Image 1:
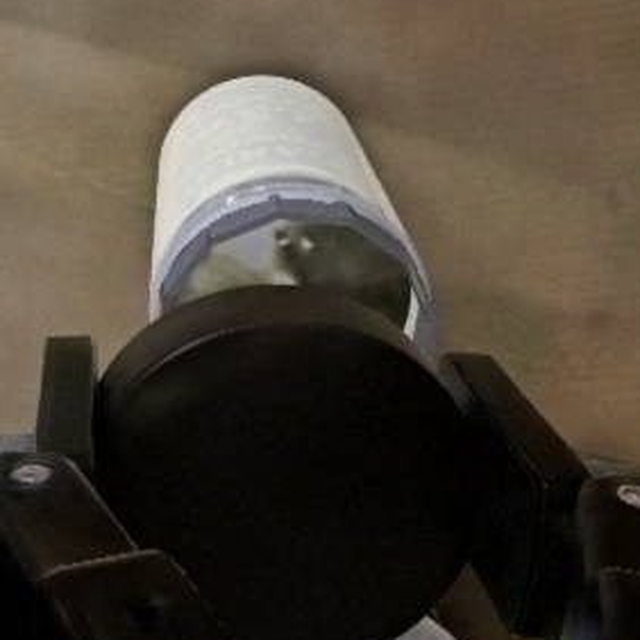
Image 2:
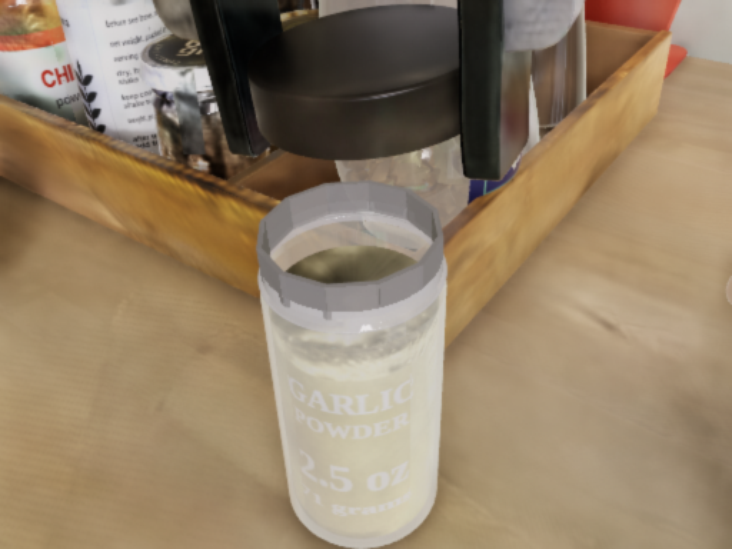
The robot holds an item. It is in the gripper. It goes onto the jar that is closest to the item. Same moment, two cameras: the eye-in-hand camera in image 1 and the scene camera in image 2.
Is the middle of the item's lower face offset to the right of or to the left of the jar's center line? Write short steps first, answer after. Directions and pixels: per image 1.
Leading end at [267, 455], jar at [296, 343]
Gap along the axis ≈ 32.2 mm
Pushed straight on, it lands at [250, 358]
Its miss has a component of 48.6 px to the left
Scale that way ≈ 6.11 px/mm
Offset = 48.6 / 6.11 = 8.0 mm
Answer: Left

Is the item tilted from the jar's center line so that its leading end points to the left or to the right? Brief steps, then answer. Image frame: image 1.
Leading end at [267, 455]
10 mm back along its center line: [279, 492]
If it were straight, that would be at [273, 493]
The difference has a component of 5.9 px to the right
At about 7.71 px/mm, that's 5.9 / 7.71 = 0.8 mm
Its rear end leans asin(0.8 / 10) = 5° that way, so its leading end points to the left
Answer: Left

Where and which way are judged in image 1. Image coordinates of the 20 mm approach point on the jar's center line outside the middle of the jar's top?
[311, 398]

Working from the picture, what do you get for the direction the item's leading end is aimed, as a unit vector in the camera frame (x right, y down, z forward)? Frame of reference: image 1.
[0.02, -0.28, 0.96]

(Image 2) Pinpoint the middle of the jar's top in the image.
[348, 228]

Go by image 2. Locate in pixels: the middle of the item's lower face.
[375, 104]

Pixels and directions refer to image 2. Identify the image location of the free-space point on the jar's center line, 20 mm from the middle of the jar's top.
[342, 155]

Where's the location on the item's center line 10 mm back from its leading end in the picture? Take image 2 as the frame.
[369, 59]

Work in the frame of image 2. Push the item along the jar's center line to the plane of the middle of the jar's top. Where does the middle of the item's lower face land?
[381, 227]
